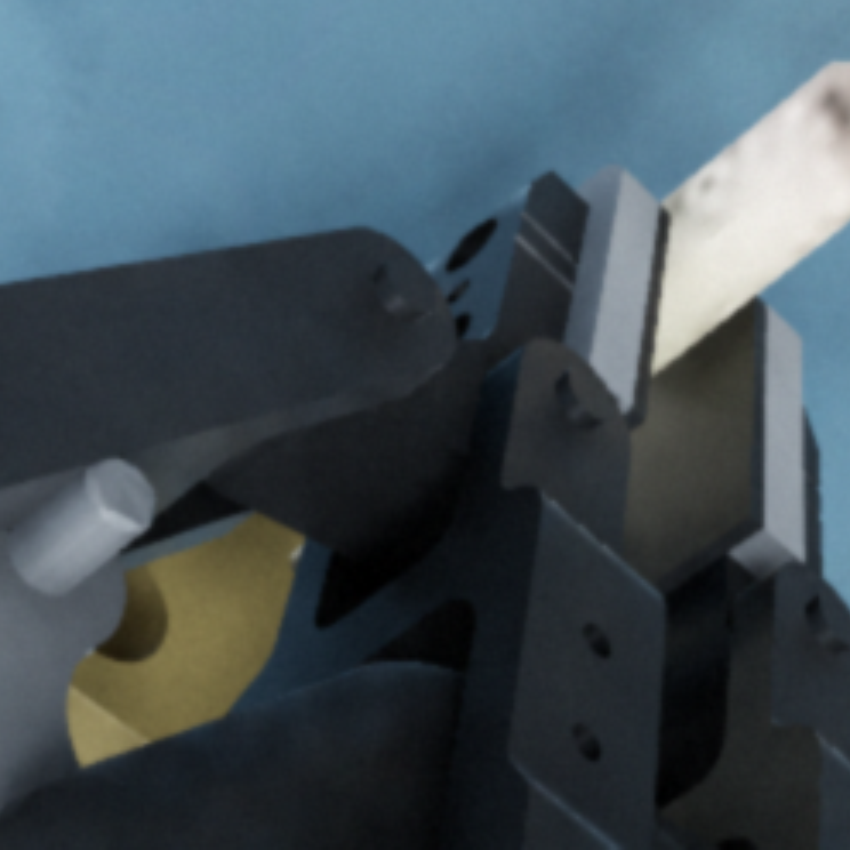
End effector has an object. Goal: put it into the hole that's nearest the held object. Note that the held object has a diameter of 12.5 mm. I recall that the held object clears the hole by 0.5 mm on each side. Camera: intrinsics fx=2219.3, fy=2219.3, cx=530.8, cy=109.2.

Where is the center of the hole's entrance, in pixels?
(116, 605)
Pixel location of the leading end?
(306, 570)
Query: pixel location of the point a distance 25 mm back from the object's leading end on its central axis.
(475, 435)
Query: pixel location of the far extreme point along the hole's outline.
(153, 579)
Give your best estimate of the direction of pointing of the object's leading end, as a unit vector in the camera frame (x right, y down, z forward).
[-0.71, 0.61, 0.34]
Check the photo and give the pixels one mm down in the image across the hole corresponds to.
9.1
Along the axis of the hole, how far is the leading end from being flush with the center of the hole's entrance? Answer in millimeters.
25.9 mm
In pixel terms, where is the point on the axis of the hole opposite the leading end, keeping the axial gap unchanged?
(255, 499)
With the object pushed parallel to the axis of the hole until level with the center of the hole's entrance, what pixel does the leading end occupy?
(165, 672)
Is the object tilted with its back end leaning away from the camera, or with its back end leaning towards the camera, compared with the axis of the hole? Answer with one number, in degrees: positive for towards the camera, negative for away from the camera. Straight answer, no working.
-11
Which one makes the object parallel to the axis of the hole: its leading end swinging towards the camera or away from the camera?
away
